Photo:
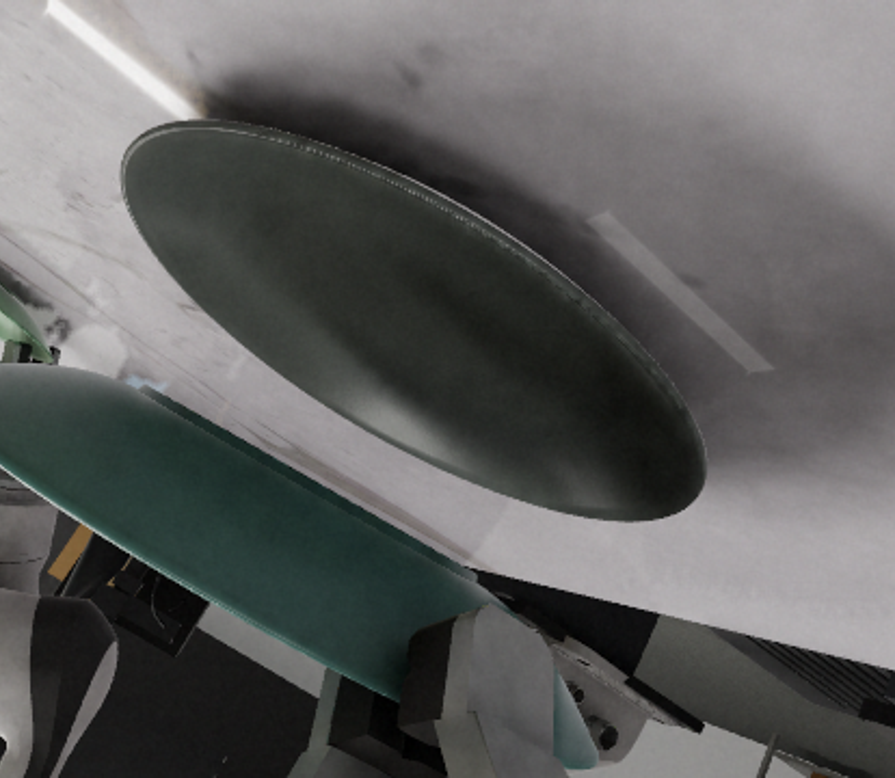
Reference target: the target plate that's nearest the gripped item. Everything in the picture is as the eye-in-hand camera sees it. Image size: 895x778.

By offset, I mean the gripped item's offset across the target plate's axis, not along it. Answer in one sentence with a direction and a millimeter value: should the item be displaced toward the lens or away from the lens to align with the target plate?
It should be displaced 16.3 mm away from the lens.
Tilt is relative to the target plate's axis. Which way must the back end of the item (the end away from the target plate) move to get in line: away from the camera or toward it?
Toward it
